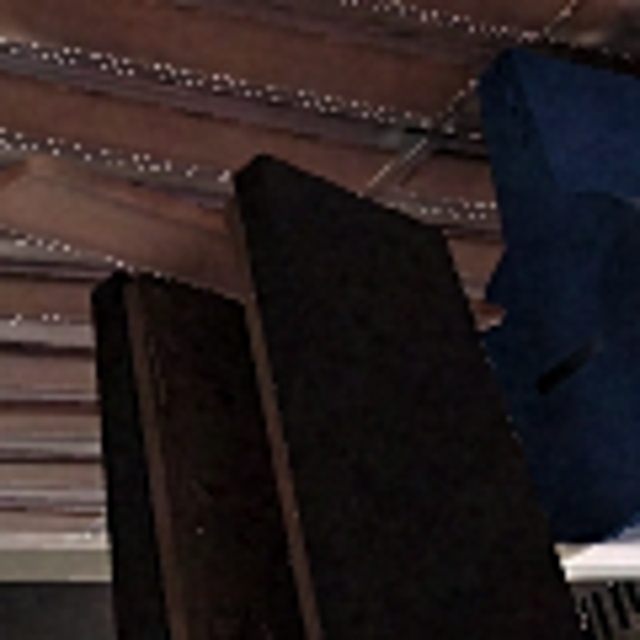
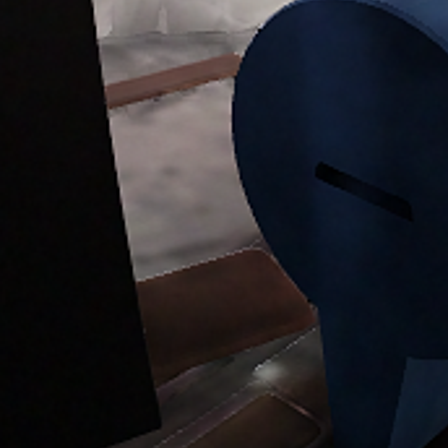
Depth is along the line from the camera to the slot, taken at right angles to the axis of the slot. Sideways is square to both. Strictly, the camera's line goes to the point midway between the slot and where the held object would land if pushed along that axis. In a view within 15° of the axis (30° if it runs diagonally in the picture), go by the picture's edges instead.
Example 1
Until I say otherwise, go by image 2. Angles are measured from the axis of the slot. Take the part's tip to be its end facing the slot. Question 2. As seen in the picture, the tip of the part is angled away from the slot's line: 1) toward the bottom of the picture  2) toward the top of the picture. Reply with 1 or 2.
1
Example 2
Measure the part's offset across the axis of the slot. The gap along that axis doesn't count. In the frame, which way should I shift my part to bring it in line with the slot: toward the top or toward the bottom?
top
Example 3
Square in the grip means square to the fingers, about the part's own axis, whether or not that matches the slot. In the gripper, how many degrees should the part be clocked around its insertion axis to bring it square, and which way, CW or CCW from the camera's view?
9° CCW
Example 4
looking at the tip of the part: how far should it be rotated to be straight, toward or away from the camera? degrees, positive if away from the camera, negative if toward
+11°
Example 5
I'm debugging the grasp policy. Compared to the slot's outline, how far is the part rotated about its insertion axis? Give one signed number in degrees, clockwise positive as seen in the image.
5°
